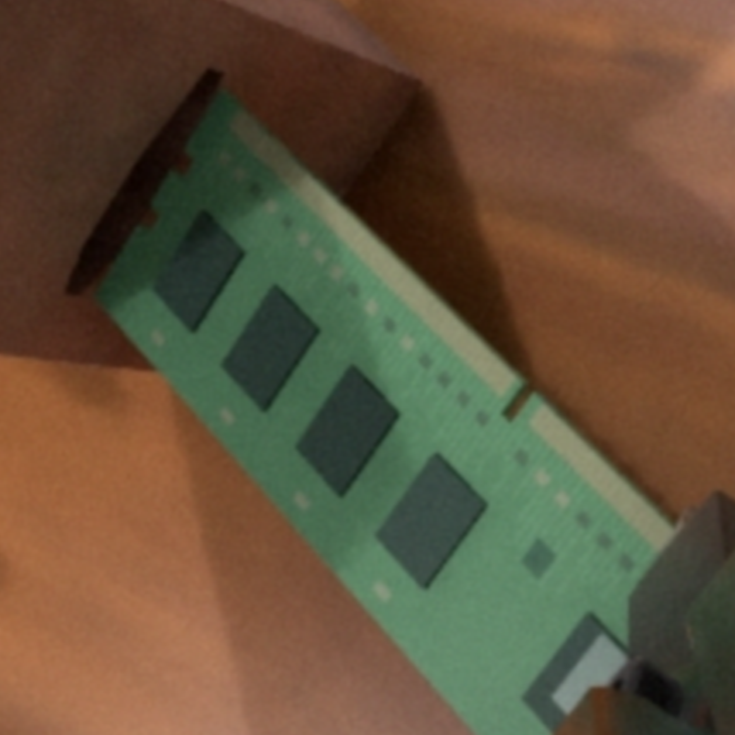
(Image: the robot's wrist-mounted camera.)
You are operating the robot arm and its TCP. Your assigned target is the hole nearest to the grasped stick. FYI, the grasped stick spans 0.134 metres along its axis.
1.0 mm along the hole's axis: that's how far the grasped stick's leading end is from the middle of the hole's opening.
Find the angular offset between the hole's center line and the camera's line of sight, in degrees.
49

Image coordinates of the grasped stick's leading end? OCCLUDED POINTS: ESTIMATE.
x=158, y=194

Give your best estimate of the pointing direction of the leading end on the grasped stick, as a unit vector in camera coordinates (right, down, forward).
[-0.64, -0.63, 0.44]

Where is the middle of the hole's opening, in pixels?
x=143, y=185

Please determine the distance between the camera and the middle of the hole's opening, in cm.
19.1 cm

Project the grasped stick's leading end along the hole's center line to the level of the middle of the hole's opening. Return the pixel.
x=154, y=189

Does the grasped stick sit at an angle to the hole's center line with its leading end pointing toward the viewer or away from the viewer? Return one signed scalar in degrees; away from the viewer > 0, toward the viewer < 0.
0

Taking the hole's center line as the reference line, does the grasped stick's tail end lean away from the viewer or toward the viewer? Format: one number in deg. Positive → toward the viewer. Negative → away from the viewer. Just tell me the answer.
0

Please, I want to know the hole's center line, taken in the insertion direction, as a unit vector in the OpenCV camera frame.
[-0.62, -0.65, 0.44]

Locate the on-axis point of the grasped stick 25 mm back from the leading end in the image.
x=278, y=326

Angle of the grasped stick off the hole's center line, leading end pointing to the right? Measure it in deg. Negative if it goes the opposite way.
-1

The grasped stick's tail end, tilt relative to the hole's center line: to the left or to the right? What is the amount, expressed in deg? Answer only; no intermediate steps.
1 deg right

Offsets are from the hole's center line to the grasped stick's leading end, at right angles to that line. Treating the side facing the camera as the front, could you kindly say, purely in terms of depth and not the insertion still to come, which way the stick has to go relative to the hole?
Toward the front

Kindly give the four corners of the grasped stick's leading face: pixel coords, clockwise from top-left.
x=220, y=88, x=228, y=91, x=100, y=295, x=91, y=294
